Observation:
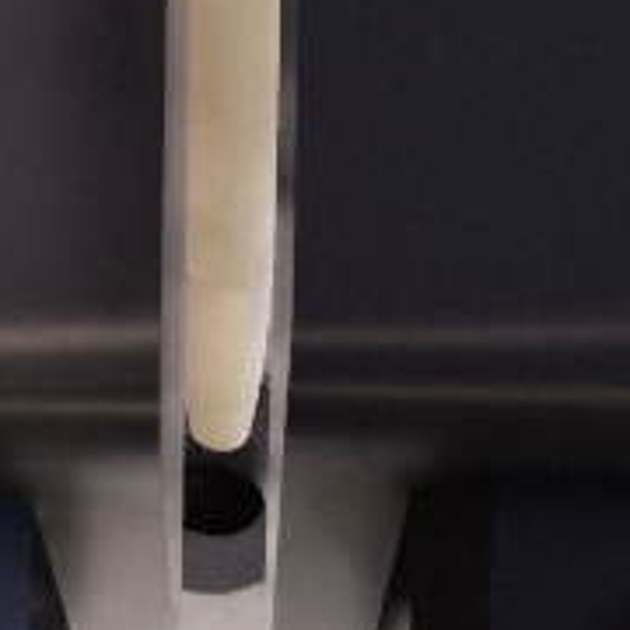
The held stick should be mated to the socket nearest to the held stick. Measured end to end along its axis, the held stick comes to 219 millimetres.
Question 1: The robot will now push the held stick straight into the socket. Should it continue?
No. Move the held stick 0.0024 m toward the bottom of the picture. Then guide it straight in.
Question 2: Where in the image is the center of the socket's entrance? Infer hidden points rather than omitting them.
(212, 480)
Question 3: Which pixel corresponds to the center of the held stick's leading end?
(219, 427)
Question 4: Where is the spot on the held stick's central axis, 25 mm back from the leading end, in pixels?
(222, 354)
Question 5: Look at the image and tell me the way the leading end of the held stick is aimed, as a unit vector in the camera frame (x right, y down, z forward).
[-0.04, 0.37, 0.93]
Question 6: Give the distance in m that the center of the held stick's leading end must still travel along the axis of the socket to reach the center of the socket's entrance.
Unclear when looking along the axis: about 0.0000 to 0.0120 m. A side view would settle it.
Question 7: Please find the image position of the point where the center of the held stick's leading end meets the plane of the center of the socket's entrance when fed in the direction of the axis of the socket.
(219, 445)
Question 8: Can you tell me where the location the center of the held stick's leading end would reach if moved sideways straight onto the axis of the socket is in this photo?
(213, 463)
